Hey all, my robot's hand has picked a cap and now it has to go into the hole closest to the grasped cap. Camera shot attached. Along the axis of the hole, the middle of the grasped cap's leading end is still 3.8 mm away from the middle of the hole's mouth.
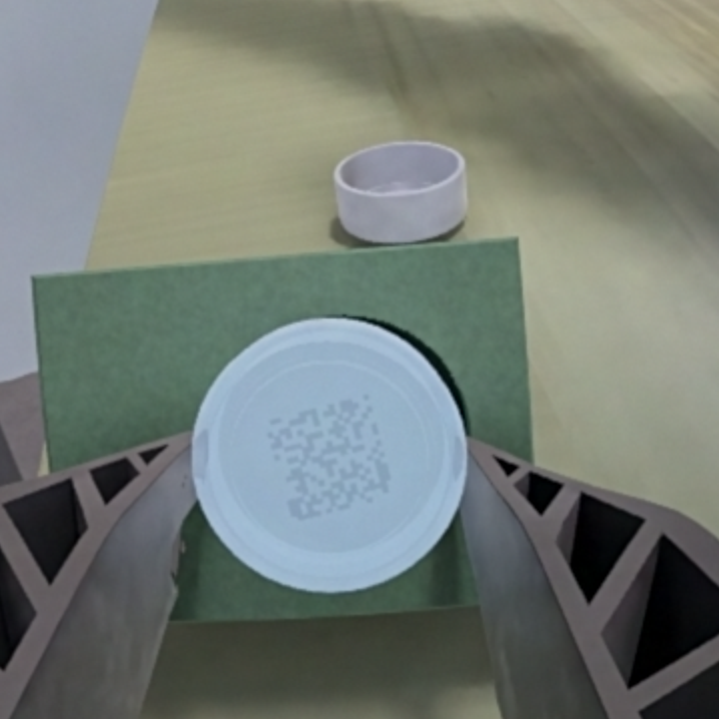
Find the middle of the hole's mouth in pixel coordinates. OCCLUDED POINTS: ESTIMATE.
(345, 441)

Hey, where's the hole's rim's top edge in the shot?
(345, 315)

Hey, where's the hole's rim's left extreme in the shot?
(220, 439)

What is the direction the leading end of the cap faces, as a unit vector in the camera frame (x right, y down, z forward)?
[-0.01, 0.02, 1.00]

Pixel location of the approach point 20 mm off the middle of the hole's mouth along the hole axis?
(340, 470)

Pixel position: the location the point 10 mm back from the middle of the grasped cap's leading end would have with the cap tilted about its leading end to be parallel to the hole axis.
(327, 459)

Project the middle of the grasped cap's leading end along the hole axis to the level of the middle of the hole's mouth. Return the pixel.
(332, 440)

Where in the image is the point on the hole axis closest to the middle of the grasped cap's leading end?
(344, 446)

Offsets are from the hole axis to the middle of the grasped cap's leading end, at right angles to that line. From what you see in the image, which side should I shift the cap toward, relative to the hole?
The right

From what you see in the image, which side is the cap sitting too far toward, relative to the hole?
The left

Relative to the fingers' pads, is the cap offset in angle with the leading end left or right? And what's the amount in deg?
0 degrees
